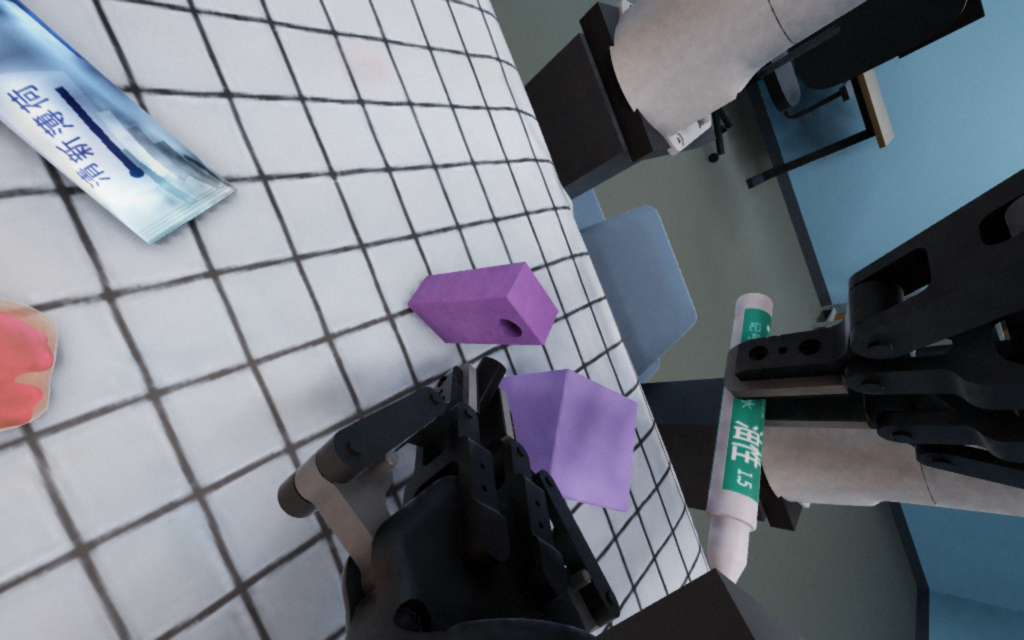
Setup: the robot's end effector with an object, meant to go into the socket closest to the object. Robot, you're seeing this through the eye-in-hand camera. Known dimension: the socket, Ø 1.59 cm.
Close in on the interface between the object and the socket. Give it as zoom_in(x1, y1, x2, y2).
zoom_in(470, 300, 590, 420)
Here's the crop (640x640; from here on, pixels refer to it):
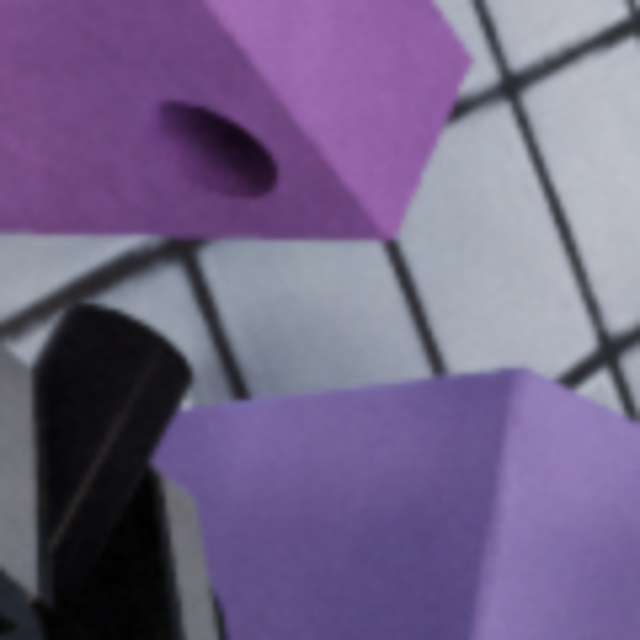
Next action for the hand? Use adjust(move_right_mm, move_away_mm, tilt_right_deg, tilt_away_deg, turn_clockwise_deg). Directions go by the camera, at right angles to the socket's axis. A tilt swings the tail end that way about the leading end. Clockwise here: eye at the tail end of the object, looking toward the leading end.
adjust(-1.6, -4.4, 1, -1, 0)
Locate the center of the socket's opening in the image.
(205, 150)
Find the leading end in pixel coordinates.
(126, 345)
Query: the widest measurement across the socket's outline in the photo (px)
155 px
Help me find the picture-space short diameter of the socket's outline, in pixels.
74 px
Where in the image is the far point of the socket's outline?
(189, 183)
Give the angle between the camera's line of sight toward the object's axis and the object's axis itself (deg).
67°
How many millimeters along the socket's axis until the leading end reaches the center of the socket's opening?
21 mm
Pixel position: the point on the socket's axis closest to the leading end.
(119, 322)
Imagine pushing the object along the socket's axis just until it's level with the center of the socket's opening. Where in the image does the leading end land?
(210, 176)
